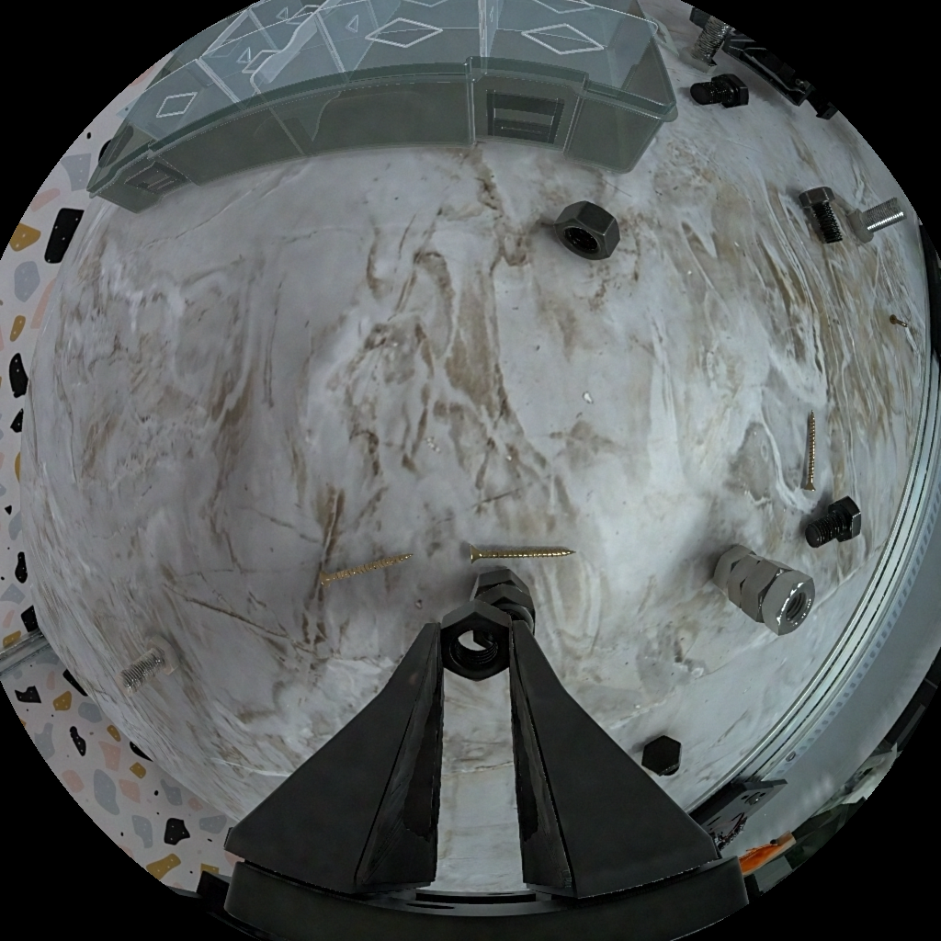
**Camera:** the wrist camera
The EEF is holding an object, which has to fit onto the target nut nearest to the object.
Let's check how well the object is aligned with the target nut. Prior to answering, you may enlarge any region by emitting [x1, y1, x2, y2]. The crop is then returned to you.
[350, 520, 570, 740]
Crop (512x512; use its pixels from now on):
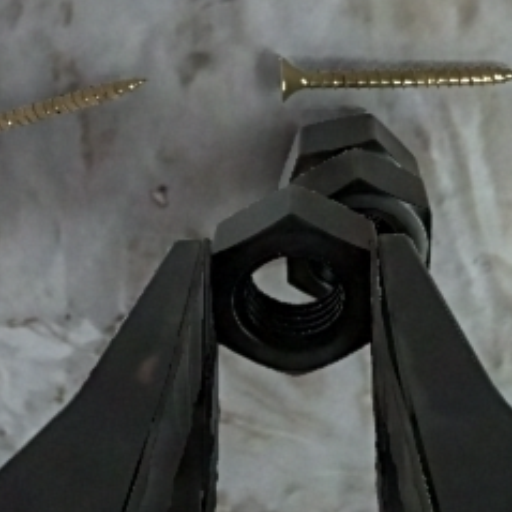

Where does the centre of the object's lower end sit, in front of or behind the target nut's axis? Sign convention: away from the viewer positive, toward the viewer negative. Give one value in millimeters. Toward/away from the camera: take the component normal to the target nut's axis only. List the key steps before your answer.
Leading end at x=295, y=261, target nut at x=358, y=253
Gap along the axis ≈ 5.8 mm
Pushed straight on, it lands at x=296, y=239
Its miss has a component of 15.9 px toward the viewer
Scale that way ≈ 5.79 px/mm
Offset = 15.9 / 5.79 = 2.7 mm
Final answer: -2.7

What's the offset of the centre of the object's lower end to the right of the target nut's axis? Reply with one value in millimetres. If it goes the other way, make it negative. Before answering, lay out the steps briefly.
Leading end at x=295, y=261, target nut at x=358, y=253
Gap along the axis ≈ 5.8 mm
Pushed straight on, it lands at x=296, y=239
Its miss has a component of 61.5 px to the left
Scale that way ≈ 7.09 px/mm
Offset = 61.5 / 7.09 = 8.7 mm
Final answer: -8.7

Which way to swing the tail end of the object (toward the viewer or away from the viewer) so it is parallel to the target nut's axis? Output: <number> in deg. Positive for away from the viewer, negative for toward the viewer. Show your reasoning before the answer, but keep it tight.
Leading end at x=295, y=261
10 mm back along its center line: x=294, y=296
If it were straight, that would be at x=294, y=303
The difference has a component of 7.3 px toward the viewer
At about 6.28 px/mm, that's 7.3 / 6.28 = 1.2 mm
Its tail end leans asin(1.2 / 10) = 7° that way, so its leading end points away from the viewer
Final answer: 7

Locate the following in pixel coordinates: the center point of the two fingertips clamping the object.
x=294, y=275

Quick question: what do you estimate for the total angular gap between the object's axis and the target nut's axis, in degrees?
7°
